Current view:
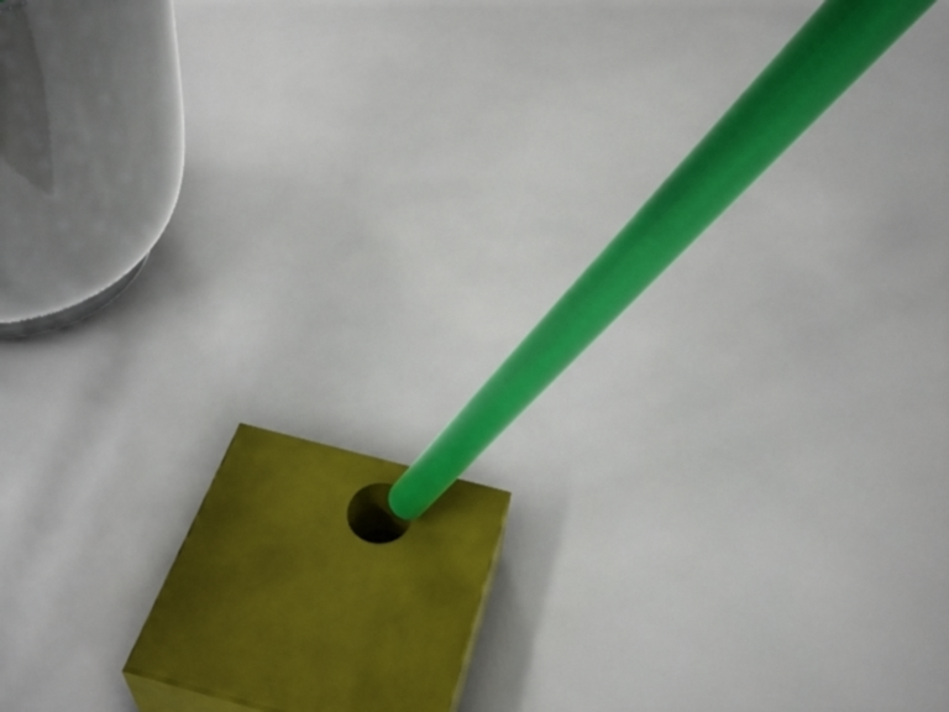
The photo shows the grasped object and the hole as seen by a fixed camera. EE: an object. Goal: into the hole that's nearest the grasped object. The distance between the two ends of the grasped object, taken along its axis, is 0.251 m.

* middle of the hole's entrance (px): (380,512)
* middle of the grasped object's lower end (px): (407,499)
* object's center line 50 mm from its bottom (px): (508,394)
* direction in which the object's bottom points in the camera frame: [-0.36, 0.43, 0.83]
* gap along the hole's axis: 3.2 mm
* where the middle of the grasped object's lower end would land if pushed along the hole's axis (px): (407,508)
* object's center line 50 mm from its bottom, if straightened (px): (412,333)

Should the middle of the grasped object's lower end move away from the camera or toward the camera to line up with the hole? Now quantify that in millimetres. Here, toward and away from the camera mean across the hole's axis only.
toward, 1.0 mm

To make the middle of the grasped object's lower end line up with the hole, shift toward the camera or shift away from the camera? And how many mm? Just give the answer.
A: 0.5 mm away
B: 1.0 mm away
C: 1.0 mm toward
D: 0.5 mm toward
C

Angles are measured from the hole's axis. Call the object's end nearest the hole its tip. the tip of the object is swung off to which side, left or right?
left

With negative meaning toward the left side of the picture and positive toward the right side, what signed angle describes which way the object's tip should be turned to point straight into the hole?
+17°

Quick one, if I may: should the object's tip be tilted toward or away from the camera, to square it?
Toward

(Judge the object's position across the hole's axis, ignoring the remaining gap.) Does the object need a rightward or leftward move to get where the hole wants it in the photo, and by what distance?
Leftward, 5.1 mm

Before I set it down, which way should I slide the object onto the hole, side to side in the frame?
Left
